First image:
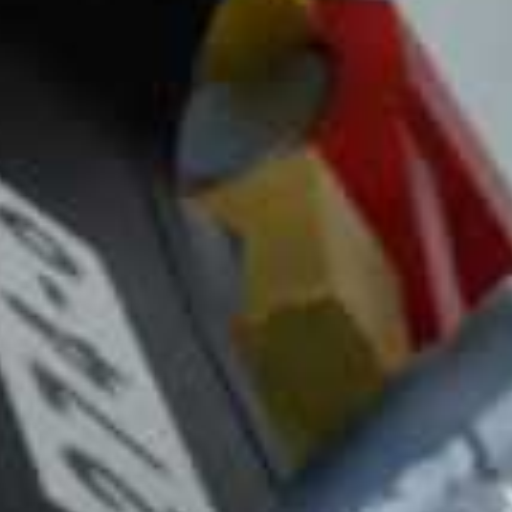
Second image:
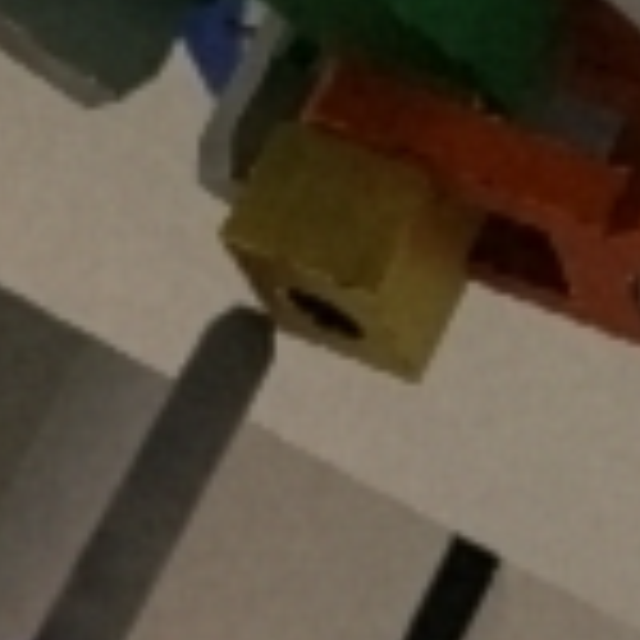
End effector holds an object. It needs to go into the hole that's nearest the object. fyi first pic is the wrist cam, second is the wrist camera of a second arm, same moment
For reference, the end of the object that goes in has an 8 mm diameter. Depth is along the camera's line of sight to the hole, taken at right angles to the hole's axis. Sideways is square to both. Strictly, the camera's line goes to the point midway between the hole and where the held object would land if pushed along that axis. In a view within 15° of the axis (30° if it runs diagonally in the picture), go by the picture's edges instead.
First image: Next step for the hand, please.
Swing the object's tail end 12° right and 11° toward the camera, pivoting on its leading end. Shift the object 0.8 mm left and 9.1 mm away from the camera. Then push it straight in.
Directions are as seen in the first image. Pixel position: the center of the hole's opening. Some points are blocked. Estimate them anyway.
[190, 272]
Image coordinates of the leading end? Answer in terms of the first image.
[225, 303]
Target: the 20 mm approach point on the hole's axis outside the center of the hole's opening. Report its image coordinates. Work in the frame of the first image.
[64, 98]
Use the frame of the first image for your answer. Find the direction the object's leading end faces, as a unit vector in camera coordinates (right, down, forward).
[0.71, 0.64, 0.29]
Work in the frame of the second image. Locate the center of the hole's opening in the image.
[321, 313]
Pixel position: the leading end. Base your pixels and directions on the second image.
[254, 317]
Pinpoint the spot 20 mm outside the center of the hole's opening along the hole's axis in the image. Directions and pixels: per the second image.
[245, 464]
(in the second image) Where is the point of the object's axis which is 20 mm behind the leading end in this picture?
[182, 449]
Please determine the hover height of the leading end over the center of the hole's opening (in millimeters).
2.1 mm
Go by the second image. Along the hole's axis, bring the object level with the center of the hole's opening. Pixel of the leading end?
[261, 302]
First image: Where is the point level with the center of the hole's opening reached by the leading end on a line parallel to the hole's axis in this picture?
[238, 320]
